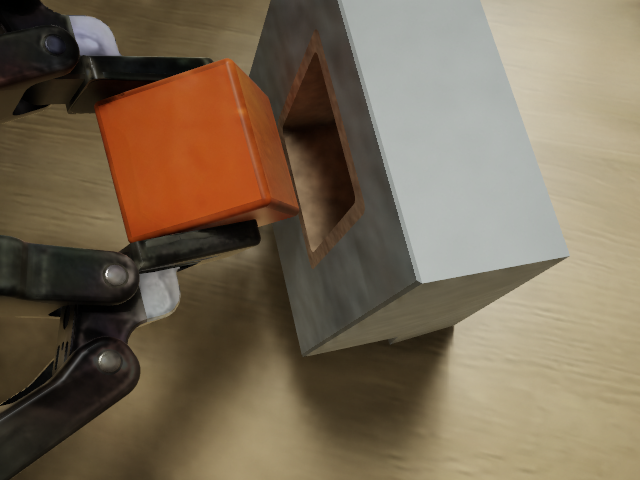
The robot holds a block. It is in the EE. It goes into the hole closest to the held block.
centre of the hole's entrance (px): (313, 159)
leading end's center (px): (270, 142)
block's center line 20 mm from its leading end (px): (204, 163)
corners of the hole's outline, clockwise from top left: (316, 48), (356, 200), (311, 253), (281, 128)
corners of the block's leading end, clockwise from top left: (231, 54), (269, 94), (301, 214), (271, 204)
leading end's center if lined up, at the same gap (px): (275, 163)
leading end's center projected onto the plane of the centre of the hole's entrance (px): (308, 139)
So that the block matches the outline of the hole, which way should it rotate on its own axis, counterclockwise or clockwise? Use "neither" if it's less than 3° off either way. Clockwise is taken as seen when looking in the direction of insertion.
counterclockwise
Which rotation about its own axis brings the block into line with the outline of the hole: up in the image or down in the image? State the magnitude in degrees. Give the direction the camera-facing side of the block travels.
11° up
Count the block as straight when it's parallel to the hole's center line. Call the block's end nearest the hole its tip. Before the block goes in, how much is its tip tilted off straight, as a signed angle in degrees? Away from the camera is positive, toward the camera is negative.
-26°
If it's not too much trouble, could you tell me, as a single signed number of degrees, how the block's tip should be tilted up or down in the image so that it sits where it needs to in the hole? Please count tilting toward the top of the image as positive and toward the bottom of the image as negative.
-11°
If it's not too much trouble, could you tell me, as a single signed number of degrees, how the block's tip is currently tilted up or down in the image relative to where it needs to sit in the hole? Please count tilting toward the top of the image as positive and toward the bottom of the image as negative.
+11°
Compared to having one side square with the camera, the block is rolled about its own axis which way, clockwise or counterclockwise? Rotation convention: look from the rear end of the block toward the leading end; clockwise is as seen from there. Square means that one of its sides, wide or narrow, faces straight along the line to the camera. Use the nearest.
counterclockwise
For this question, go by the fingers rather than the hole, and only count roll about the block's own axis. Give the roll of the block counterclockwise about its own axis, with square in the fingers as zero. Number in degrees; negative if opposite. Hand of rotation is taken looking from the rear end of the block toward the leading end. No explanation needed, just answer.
-1
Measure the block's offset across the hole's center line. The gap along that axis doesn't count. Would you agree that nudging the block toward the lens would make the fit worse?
No
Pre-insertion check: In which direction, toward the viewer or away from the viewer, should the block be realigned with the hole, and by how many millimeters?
Toward the viewer, 2.9 mm
